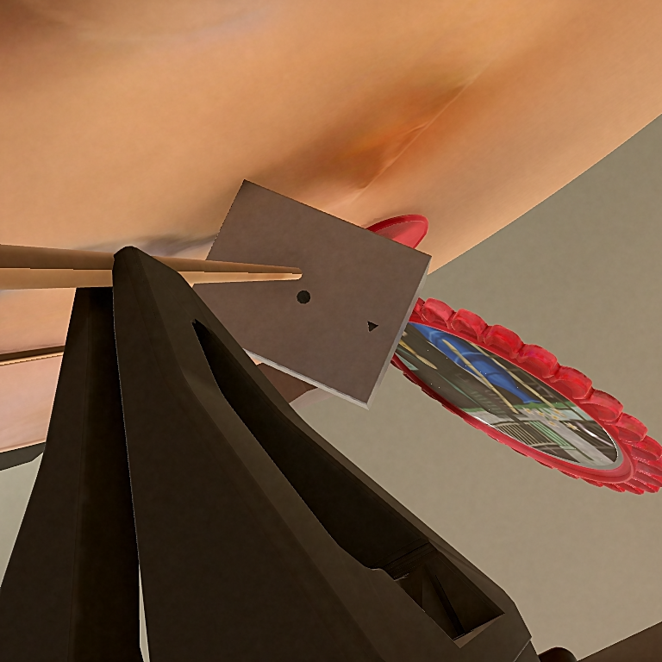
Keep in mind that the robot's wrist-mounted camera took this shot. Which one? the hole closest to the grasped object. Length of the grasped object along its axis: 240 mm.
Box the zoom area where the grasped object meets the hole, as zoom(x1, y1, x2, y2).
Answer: zoom(260, 240, 360, 340)
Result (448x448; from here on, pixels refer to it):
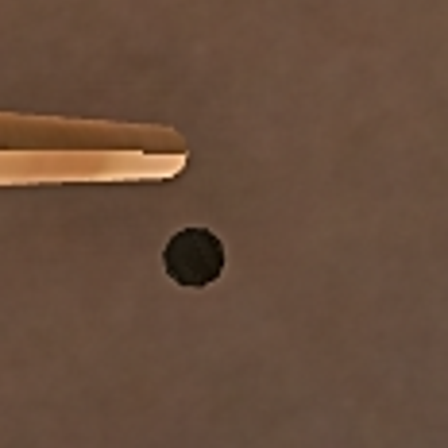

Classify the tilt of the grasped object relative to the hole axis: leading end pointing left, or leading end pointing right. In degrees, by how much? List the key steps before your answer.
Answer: Leading end at (162, 151)
30 mm back along its center line: (55, 149)
If it were straight, that would be at (102, 40)
The difference has a component of 48.7 px left
At about 15.27 px/mm, that's 48.7 / 15.27 = 3.2 mm
Its rear end leans asin(3.2 / 30) = 6° that way, so its leading end points right
Final answer: 6° right

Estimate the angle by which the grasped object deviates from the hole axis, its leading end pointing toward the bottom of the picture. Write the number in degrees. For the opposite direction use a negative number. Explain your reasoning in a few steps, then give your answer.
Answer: Leading end at (162, 151)
30 mm back along its center line: (55, 149)
If it were straight, that would be at (102, 40)
The difference has a component of 103.5 px toward the bottom of the picture
At about 14.97 px/mm, that's 103.5 / 14.97 = 6.9 mm
Its rear end leans asin(6.9 / 30) = 13° that way, so its leading end points toward the top of the picture
Final answer: -13

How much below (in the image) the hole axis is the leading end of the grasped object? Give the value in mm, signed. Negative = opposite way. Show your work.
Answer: Leading end at (162, 151), hole at (194, 257)
Gap along the axis ≈ 24.9 mm
Pushed straight in, it lands at (200, 223)
Its miss has a component of 33.8 px toward the top of the picture
Scale that way ≈ 11.84 px/mm
Offset = 33.8 / 11.84 = 2.9 mm
Final answer: -2.9
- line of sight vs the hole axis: 14°
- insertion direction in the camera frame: [0.08, 0.16, 0.98]
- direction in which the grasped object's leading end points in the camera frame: [0.18, -0.08, 0.98]
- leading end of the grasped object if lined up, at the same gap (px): (154, 189)
